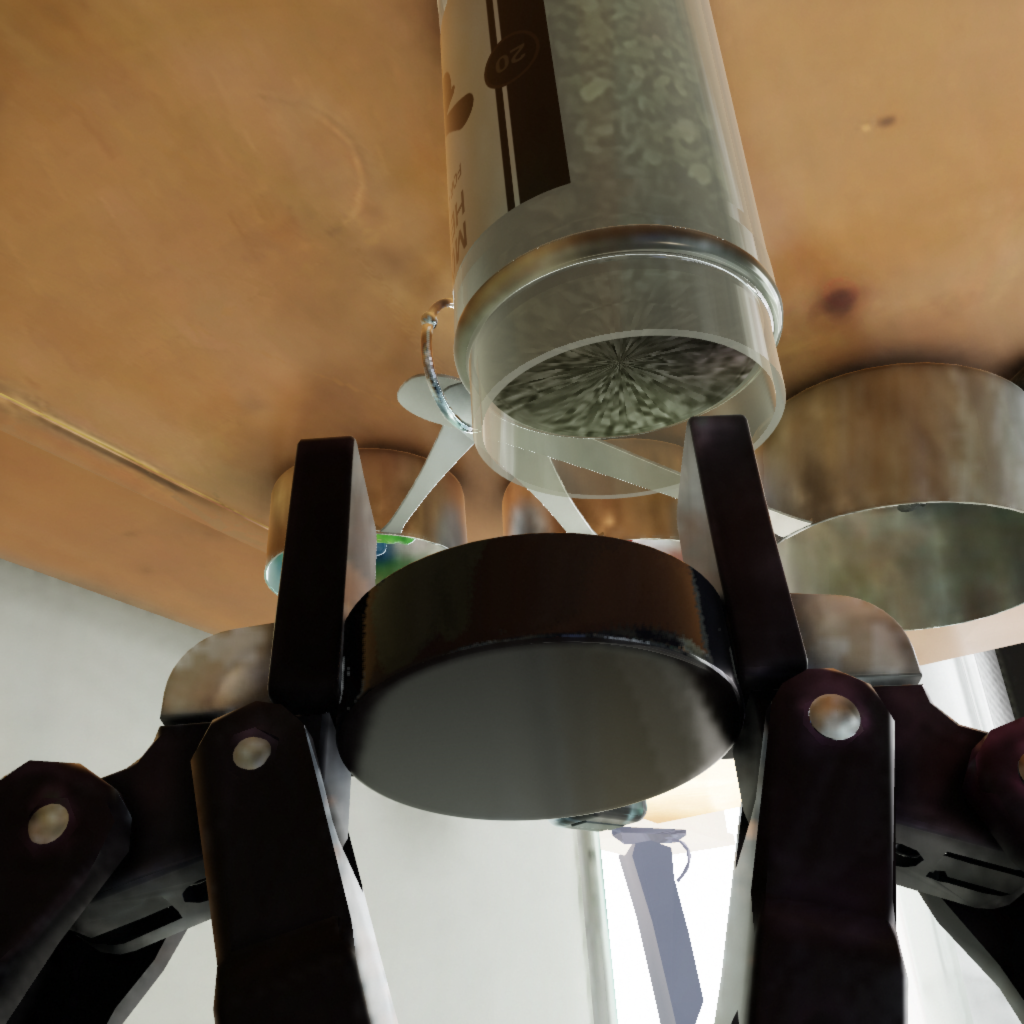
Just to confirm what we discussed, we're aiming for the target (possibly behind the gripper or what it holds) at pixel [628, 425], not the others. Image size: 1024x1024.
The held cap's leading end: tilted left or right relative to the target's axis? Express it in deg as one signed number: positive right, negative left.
-1
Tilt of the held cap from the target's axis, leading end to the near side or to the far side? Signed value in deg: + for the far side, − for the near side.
10
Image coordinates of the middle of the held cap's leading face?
[533, 646]
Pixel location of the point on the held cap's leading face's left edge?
[344, 667]
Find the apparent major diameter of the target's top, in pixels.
316 px
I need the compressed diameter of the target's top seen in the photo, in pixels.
165 px
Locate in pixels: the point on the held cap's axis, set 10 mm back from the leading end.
[540, 724]
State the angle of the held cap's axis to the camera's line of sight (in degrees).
60°
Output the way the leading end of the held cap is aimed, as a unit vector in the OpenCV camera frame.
[-0.06, -0.79, 0.61]
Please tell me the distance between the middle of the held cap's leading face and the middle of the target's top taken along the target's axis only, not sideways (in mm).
29 mm
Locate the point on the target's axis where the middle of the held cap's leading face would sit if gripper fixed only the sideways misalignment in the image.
[656, 636]
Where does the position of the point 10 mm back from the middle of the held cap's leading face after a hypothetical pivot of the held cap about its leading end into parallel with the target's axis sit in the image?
[540, 730]
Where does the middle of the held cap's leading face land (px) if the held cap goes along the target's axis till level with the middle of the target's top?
[517, 434]
